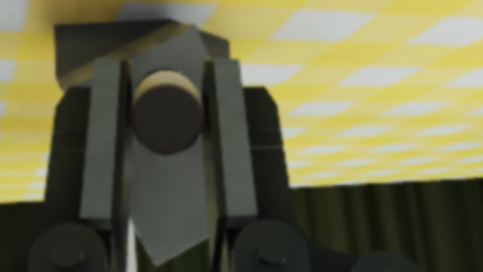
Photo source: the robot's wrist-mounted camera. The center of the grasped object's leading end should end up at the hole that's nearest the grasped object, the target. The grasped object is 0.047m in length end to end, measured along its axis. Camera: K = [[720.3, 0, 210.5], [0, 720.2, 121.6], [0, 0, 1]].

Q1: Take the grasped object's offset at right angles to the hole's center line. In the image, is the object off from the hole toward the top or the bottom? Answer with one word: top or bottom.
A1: top
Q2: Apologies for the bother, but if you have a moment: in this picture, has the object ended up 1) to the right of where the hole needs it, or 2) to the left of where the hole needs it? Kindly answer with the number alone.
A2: 2
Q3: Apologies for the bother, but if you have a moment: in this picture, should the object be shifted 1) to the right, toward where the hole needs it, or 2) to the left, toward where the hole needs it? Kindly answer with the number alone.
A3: 1
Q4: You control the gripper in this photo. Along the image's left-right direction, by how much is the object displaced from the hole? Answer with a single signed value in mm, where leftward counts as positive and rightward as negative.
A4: +3.3 mm
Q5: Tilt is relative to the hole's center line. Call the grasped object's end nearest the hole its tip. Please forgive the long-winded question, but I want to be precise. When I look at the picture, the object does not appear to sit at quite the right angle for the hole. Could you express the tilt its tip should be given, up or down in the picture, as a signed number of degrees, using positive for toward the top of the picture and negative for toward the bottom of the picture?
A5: +4°
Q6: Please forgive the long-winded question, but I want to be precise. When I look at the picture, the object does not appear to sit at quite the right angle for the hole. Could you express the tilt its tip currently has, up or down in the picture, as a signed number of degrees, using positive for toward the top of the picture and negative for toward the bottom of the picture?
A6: -4°
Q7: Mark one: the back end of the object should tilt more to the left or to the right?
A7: right
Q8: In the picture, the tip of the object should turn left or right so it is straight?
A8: left
